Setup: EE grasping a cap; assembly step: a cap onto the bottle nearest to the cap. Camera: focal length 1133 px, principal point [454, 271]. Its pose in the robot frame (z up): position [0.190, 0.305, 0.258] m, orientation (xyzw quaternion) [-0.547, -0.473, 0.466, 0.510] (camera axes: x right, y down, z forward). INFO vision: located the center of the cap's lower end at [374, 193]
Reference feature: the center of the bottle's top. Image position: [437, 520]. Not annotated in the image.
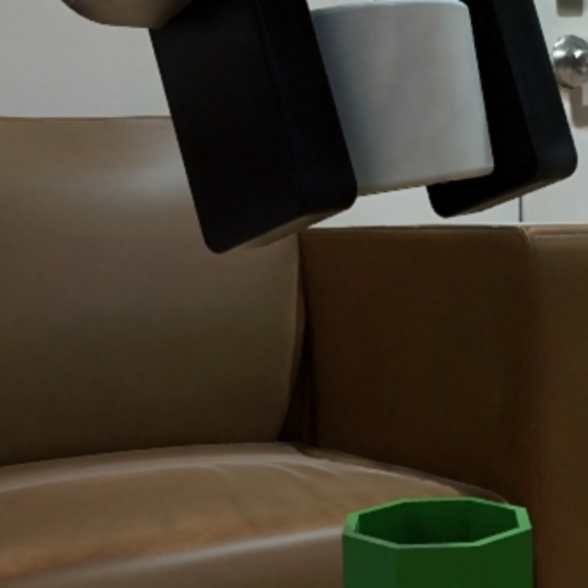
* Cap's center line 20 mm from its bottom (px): [345, 29]
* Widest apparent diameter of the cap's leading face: 247 px
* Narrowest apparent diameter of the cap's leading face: 2 px
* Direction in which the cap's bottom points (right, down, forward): [0.16, 0.98, 0.07]
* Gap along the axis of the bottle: 41.0 mm
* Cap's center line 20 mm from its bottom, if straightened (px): [368, 27]
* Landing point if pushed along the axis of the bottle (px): [384, 526]
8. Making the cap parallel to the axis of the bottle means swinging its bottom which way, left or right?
Left
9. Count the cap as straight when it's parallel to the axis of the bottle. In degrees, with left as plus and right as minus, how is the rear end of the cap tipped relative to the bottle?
+8°
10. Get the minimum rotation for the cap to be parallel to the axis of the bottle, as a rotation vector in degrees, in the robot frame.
[-8, -1, 0]
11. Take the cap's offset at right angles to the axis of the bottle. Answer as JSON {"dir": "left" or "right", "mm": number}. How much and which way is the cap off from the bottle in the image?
{"dir": "left", "mm": 6.6}
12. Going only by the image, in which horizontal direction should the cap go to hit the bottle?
Rightward
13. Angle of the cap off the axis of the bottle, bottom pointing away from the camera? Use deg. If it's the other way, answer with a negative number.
1
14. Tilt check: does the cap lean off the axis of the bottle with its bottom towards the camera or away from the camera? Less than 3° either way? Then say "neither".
neither
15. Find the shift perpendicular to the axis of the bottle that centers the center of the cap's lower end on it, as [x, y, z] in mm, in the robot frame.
[-1.2, 6.7, 0.0]
